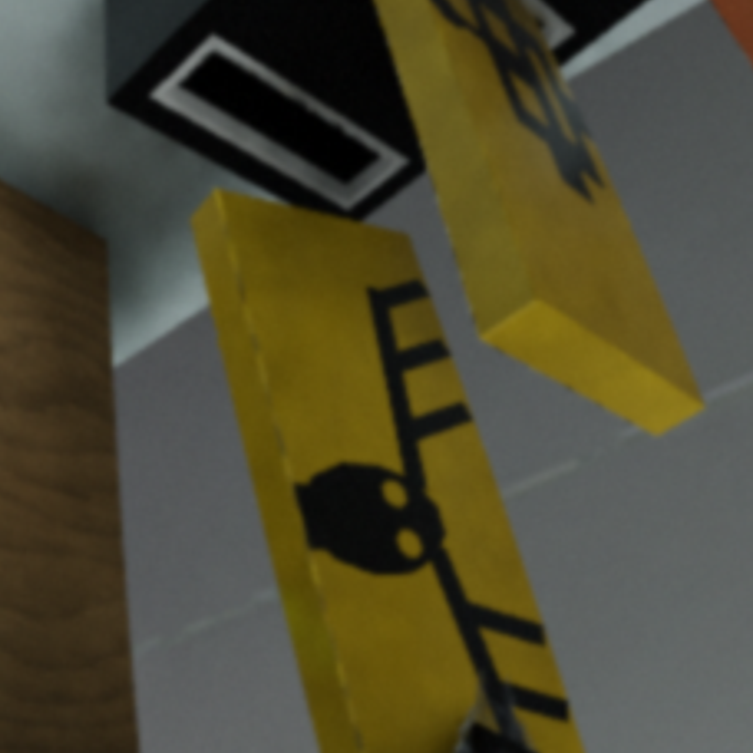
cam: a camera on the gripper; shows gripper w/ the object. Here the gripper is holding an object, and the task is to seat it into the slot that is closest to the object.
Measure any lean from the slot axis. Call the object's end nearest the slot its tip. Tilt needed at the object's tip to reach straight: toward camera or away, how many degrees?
Away, 7°

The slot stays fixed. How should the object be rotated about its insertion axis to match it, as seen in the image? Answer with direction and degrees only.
clockwise 10 degrees

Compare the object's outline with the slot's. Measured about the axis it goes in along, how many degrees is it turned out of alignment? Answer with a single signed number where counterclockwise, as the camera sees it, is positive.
+10 degrees

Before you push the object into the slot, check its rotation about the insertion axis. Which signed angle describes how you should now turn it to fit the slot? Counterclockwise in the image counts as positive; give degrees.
-10°

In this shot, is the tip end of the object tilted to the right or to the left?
It's tilted to the left.

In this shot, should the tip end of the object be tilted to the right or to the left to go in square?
It should be tilted to the right.

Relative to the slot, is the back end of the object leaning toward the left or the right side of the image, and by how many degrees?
Toward the right side, 5 degrees
